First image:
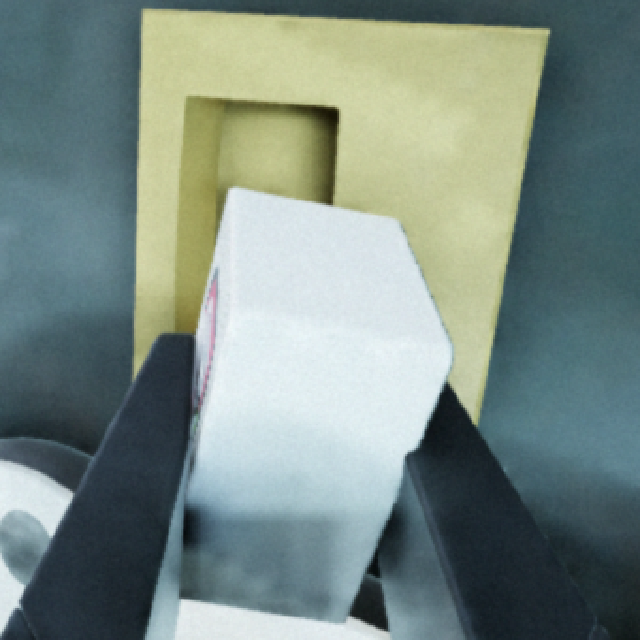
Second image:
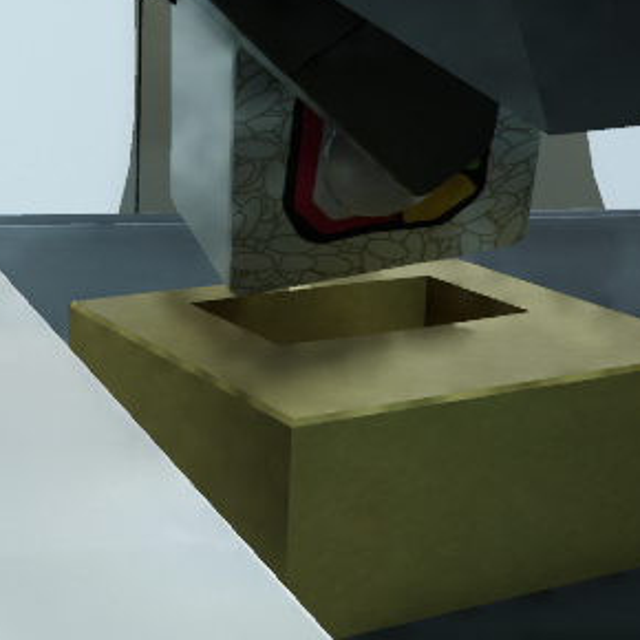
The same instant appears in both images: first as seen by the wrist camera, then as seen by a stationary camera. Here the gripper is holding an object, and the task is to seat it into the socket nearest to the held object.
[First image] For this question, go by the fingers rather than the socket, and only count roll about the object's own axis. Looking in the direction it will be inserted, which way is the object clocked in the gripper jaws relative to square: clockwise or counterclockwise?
Clockwise

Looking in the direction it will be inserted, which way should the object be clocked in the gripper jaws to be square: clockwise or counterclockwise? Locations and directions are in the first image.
Counterclockwise

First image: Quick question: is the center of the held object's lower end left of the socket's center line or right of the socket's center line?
Right

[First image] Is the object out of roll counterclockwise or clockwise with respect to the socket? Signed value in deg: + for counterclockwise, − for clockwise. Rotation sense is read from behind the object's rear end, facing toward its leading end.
-10.1

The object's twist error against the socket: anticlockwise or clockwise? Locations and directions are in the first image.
The twist error is clockwise.

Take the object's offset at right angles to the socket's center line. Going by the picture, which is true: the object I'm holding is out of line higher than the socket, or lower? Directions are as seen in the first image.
lower

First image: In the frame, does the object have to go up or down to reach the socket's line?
It has to go up in the frame.

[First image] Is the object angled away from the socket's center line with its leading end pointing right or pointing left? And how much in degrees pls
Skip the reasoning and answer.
Left, 16.7 degrees

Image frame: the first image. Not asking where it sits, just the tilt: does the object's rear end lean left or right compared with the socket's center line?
Right

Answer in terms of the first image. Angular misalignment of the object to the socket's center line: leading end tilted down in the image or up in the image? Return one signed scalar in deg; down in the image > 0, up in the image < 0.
-11.6
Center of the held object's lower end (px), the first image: (277, 330)
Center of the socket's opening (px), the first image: (250, 239)
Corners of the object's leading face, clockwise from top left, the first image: (230, 181), (398, 215), (317, 453), (174, 428)
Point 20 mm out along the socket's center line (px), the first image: (205, 274)
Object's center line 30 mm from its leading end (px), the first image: (292, 485)
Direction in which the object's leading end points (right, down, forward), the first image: [0.03, -0.52, 0.85]
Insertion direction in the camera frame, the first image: [0.32, -0.32, 0.89]
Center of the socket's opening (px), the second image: (360, 307)
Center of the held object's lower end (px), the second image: (345, 226)
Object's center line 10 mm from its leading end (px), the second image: (350, 150)
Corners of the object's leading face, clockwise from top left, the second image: (170, 208), (447, 160), (526, 244), (228, 301)
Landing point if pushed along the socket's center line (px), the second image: (340, 329)
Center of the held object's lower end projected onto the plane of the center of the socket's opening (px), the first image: (299, 303)

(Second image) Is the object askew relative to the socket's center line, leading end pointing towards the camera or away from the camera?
Away

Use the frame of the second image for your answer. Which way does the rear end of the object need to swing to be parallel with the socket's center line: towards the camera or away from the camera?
Away

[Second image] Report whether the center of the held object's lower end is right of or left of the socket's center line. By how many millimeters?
Left, 2.2 mm

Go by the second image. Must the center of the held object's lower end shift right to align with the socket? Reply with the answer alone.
Yes
